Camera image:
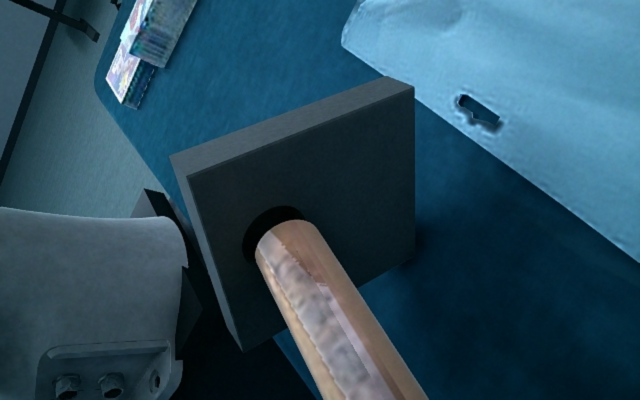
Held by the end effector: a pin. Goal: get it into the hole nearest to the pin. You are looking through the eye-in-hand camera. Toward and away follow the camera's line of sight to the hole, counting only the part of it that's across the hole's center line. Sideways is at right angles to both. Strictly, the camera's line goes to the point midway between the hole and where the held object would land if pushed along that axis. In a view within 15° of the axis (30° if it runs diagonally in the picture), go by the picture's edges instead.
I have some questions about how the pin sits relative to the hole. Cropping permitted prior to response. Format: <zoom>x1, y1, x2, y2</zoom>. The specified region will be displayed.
<zoom>190, 140, 440, 390</zoom>
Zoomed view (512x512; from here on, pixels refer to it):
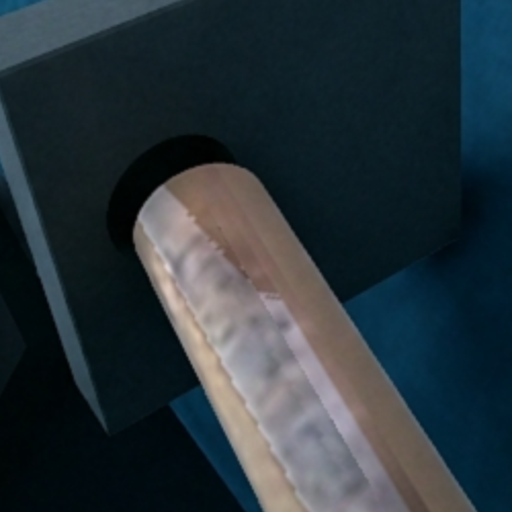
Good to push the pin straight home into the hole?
No. Tilt the pin's back end 11° right and 6° towards the camera, pivoting on its leading end. Move the pin 1.4 mm left and 1.9 mm towards the camera. Then guide it straight in.
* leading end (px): (195, 210)
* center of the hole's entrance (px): (175, 201)
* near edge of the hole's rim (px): (135, 159)
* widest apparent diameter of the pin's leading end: 135 px
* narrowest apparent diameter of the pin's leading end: 86 px
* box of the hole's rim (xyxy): [107, 134, 239, 264]
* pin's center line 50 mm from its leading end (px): (324, 436)
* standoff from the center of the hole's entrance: 3.5 mm
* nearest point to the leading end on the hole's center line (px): (184, 210)
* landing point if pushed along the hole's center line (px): (186, 201)
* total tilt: 12°
